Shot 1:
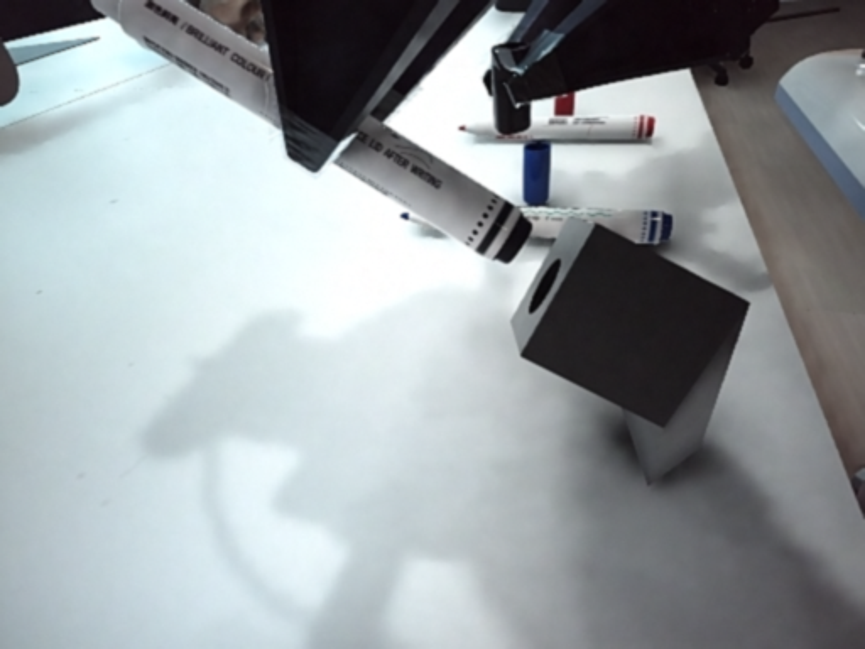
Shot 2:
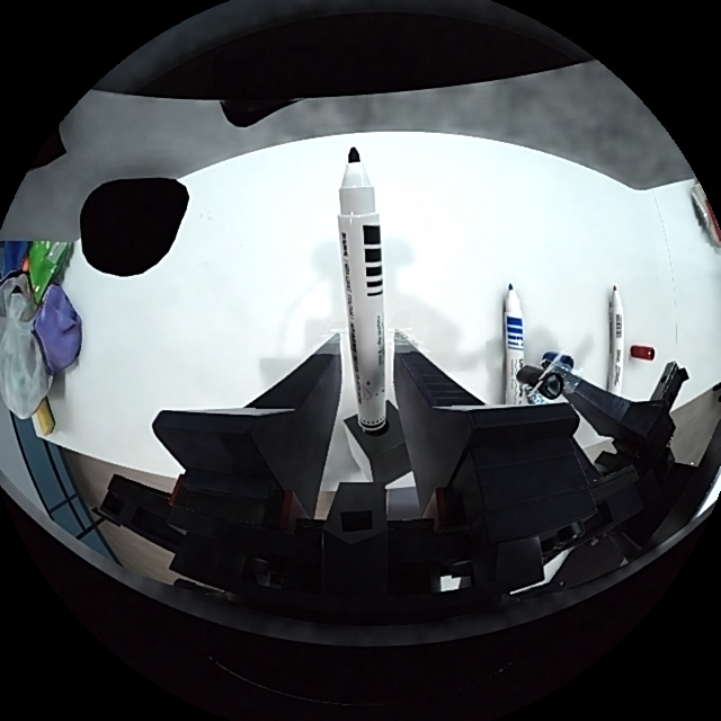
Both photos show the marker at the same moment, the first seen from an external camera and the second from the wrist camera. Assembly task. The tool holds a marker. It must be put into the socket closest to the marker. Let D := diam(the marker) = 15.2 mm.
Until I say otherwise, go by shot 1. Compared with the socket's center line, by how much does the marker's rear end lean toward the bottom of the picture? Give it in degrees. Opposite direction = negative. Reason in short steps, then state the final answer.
Leading end at x=520, y=245
50 mm back along its center line: x=354, y=141
If it were straight, that would be at x=346, y=155
The difference has a component of 16.6 px toward the top of the picture
At about 4.05 px/mm, that's 16.6 / 4.05 = 4.1 mm
Its rear end leans asin(4.1 / 50) = 5° that way, so its leading end points toward the bottom of the picture
Answer: -5

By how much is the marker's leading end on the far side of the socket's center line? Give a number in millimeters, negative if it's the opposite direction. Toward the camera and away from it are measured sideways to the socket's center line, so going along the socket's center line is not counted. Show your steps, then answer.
Shot 1: leading end at x=520, y=245, socket at x=544, y=286
Shot 2: leading end at x=372, y=424, socket at x=376, y=426
Let g be the gap along the axis, d the offset away from shot 1's camera, and s the offset downward in shot 1
s ≈ -6.7 mm
In shot 1 it looks 10.3 mm out along the axis: 0.98 g + 0.2 d = 10.3
In shot 2 it looks -2.1 mm across the axis (right is positive): 0.88 d - 0.47 s = -2.1
Solving: g = 11.7 mm, d = -6.0 mm
Answer: -6.0

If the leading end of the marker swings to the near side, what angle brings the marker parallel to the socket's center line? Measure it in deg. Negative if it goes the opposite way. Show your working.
Leading end at x=520, y=245
50 mm back along its center line: x=354, y=141
If it were straight, that would be at x=346, y=155
The difference has a component of 0.9 px to the far side
At about 0.96 px/mm, that's 0.9 / 0.96 = 0.9 mm
Its rear end leans asin(0.9 / 50) = 1° that way, so its leading end points to the near side
Answer: -1
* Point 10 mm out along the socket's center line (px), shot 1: x=511, y=269
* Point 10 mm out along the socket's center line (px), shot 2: x=374, y=415
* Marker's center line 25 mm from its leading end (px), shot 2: x=370, y=395
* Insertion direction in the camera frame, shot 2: [0.13, 0.81, 0.57]
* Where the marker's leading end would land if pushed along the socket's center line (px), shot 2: x=374, y=437
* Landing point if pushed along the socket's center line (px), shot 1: x=560, y=265
